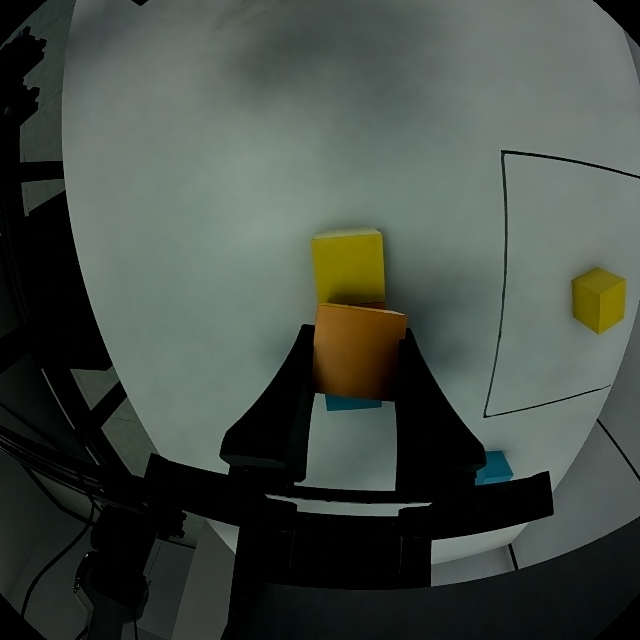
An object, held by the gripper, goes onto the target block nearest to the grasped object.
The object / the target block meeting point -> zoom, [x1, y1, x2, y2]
[260, 270, 440, 450]
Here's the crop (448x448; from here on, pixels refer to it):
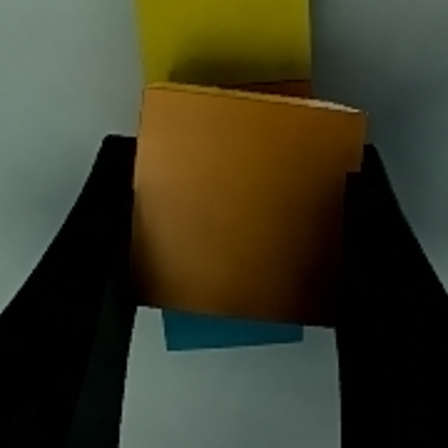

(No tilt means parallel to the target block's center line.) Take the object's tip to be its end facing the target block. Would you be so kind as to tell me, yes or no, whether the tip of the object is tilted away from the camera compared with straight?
Yes

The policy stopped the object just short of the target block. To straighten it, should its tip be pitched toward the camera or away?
Its tip should be pitched toward the camera.

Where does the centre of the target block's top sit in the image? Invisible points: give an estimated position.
(233, 162)

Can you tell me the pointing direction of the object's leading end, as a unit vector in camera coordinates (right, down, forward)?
[0.08, -0.08, 0.99]

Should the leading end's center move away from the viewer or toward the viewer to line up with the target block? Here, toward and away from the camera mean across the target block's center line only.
Away

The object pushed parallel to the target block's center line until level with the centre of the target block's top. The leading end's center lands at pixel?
(232, 153)

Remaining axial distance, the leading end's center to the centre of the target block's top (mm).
13 mm

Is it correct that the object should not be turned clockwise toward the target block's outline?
Yes

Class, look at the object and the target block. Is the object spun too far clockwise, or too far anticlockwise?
clockwise

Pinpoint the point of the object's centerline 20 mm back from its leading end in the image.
(238, 192)

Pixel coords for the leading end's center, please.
(234, 177)

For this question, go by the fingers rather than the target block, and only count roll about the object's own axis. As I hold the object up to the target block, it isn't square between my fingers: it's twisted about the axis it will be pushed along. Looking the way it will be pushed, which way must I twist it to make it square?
Counterclockwise

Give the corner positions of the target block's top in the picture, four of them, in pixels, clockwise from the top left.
(143, 93), (312, 79), (314, 225), (160, 237)

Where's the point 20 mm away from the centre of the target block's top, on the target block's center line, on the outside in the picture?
(238, 202)
